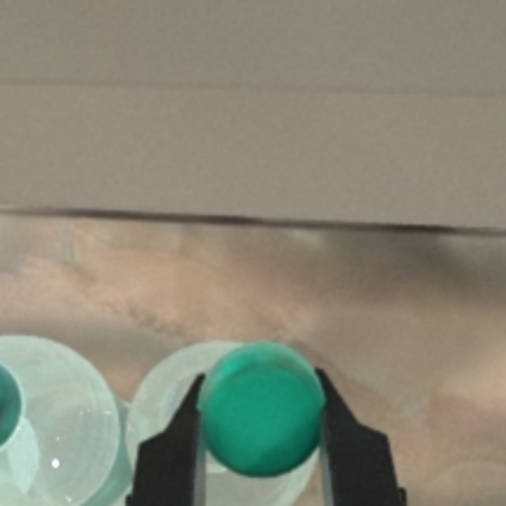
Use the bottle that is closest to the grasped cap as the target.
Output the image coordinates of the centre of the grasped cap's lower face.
(260, 401)
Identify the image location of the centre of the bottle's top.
(209, 408)
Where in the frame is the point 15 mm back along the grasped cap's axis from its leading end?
(261, 416)
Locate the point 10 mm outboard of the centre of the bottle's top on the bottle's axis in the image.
(207, 402)
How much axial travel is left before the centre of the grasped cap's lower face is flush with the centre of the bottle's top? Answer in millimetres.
Unclear from nearly end-on: probably 0 to 15 mm. A look from the side would help.
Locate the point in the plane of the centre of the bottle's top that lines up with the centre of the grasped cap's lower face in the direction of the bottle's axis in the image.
(260, 407)
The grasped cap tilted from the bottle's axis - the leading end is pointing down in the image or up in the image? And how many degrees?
up, 23°
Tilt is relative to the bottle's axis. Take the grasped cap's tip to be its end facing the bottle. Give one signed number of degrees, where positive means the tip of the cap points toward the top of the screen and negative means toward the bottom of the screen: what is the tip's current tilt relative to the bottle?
23
